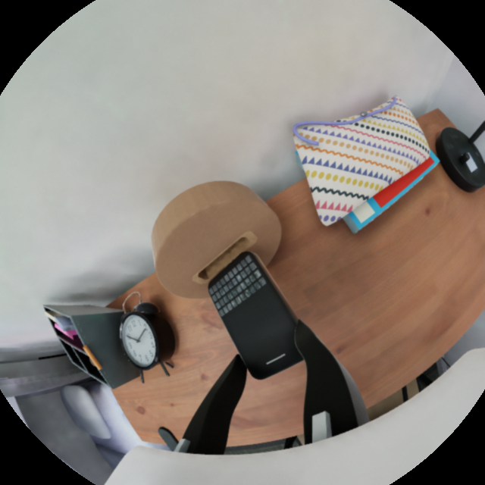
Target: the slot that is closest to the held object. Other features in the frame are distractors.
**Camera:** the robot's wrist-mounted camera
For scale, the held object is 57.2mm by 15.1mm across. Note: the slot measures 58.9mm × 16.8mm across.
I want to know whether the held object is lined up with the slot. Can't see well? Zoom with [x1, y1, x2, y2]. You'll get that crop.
[130, 190, 340, 400]
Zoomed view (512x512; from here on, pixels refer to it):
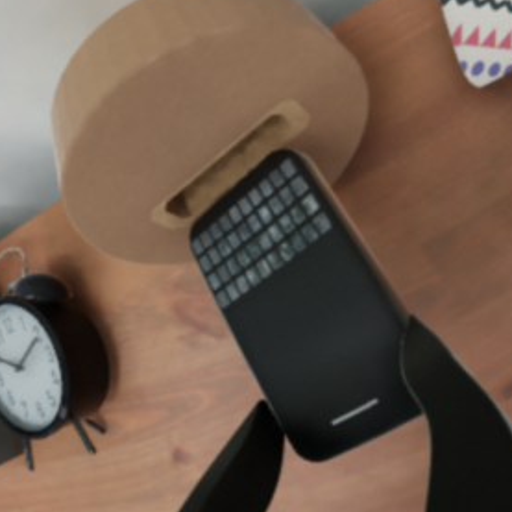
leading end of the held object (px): (239, 189)
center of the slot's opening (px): (228, 169)
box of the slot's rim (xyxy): [165, 114, 293, 218]
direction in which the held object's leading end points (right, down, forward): [-0.46, -0.73, 0.51]
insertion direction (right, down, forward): [-0.43, -0.65, 0.63]
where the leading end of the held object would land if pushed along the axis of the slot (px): (230, 172)
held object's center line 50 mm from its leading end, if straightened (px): (300, 301)
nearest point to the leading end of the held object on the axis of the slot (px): (237, 186)
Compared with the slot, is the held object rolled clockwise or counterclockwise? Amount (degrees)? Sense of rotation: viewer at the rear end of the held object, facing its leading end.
counterclockwise, 10°
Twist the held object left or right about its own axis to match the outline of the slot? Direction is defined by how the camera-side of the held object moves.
right
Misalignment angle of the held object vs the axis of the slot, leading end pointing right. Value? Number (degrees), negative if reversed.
0
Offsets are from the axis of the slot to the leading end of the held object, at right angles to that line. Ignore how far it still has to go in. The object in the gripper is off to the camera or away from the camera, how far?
Away from the camera, 2.1 mm.
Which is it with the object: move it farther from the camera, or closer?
Move it closer to the camera, 2.1 mm.
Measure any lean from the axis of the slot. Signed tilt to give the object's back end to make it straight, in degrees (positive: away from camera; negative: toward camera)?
-8°
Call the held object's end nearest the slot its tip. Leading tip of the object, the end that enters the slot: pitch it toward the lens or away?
Away
